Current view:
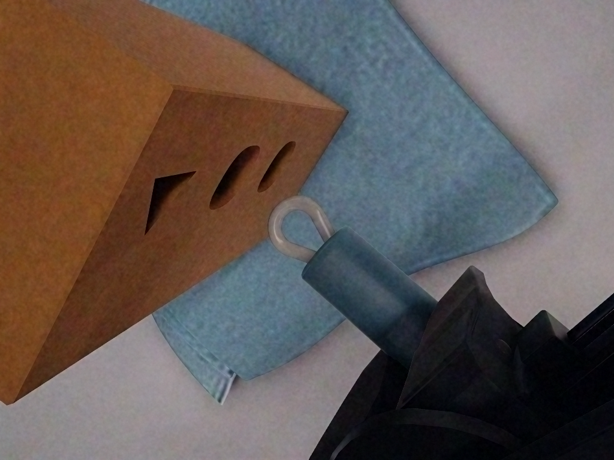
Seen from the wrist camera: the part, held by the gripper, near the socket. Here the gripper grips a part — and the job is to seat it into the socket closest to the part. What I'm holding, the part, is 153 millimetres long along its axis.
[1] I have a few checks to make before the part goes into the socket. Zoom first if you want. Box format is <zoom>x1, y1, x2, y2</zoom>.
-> <zoom>160, 0, 530, 370</zoom>
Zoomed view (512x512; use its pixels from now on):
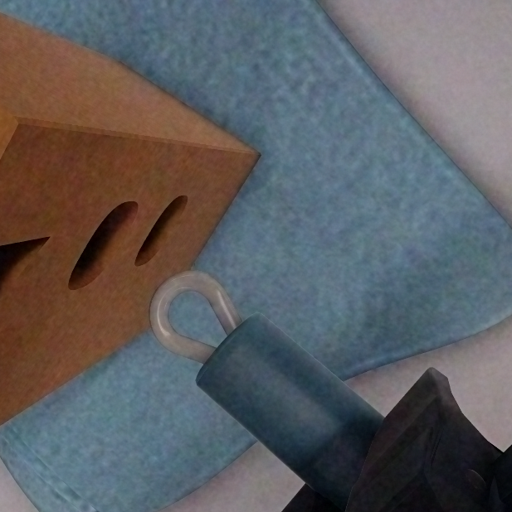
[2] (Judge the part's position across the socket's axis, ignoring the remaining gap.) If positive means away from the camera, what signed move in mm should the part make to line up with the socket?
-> +3 mm
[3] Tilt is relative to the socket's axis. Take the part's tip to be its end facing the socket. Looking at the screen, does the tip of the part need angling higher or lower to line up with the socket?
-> Lower
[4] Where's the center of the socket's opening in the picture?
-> (104, 245)
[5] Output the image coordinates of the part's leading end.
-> (158, 286)
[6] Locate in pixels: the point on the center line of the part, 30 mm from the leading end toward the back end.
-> (317, 423)
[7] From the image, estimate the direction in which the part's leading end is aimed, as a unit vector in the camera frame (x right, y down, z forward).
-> [-0.75, -0.65, 0.09]
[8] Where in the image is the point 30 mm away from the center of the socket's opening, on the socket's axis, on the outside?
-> (270, 359)
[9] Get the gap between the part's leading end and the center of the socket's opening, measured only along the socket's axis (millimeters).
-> 11 mm
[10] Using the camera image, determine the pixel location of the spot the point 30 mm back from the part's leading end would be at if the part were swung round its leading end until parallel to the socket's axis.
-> (331, 405)
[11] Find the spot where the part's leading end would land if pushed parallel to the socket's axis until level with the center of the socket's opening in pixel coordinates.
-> (98, 245)
